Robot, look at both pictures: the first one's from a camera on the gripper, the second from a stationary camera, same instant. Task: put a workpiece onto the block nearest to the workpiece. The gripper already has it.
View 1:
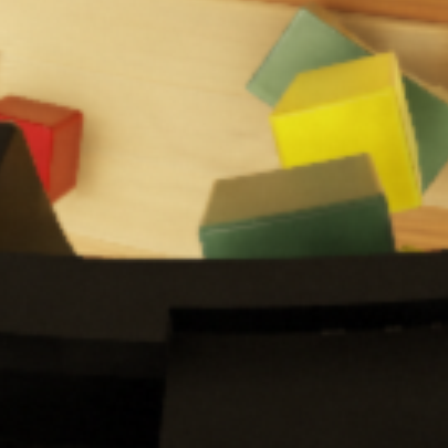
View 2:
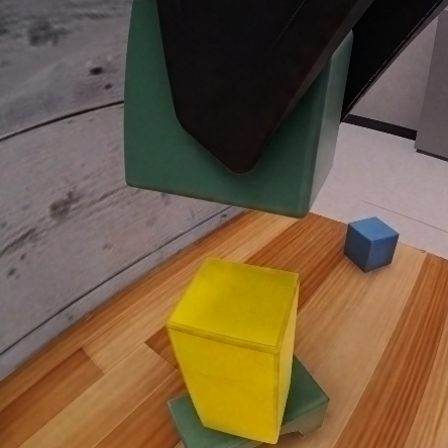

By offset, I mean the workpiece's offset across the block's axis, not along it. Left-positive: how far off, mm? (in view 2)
-1.9 mm
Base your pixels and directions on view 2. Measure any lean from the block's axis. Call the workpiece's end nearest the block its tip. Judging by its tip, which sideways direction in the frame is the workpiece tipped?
Left
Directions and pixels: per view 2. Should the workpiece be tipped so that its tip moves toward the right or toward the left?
Its tip should move toward the right.
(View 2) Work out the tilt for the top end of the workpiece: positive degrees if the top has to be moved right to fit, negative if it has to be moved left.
-4°
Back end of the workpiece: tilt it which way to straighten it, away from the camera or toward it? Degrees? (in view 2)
Toward the camera, 6°
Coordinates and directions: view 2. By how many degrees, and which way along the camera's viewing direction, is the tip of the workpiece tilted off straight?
6° toward the camera
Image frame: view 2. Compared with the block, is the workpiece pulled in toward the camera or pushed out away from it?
Pulled in
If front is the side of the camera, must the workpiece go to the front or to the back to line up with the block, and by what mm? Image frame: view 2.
To the back, 7.4 mm.
